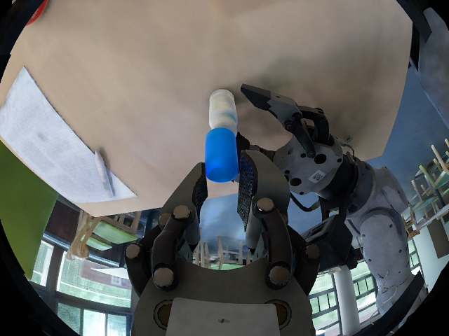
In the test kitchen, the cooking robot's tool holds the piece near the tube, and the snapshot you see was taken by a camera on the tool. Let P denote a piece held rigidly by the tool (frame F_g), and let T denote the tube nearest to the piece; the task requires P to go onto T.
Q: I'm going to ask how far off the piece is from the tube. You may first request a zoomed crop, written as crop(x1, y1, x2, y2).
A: crop(160, 110, 260, 210)
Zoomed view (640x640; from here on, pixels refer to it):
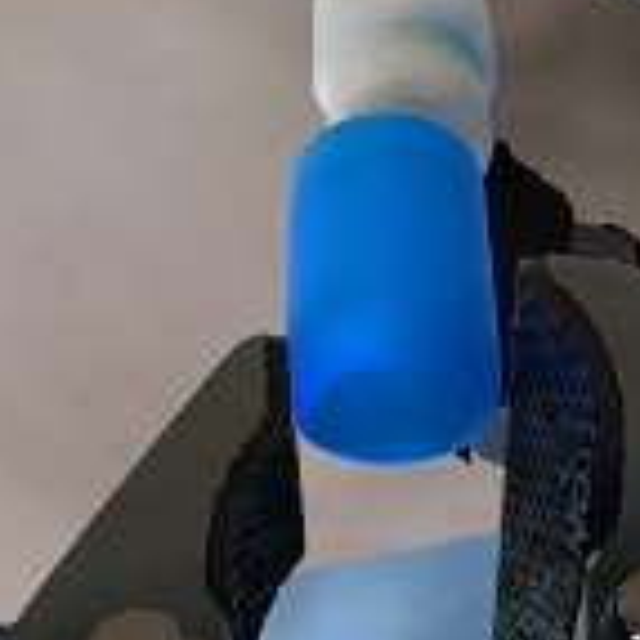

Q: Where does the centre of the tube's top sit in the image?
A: (410,154)

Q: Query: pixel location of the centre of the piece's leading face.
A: (386,184)

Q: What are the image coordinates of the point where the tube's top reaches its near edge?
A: (407,87)

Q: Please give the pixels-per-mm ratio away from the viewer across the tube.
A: 5.9

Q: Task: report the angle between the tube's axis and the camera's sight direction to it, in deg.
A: 40°

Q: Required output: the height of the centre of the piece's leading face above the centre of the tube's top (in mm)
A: 5 mm

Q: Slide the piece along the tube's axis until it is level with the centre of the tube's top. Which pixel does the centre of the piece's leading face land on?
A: (384,158)

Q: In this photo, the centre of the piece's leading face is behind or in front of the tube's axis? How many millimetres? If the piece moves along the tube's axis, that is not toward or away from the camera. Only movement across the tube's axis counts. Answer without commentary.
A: 0 mm

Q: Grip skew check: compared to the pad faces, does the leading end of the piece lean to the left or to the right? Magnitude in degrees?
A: Left, 1°

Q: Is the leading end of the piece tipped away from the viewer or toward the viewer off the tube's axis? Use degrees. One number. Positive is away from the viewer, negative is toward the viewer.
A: -3
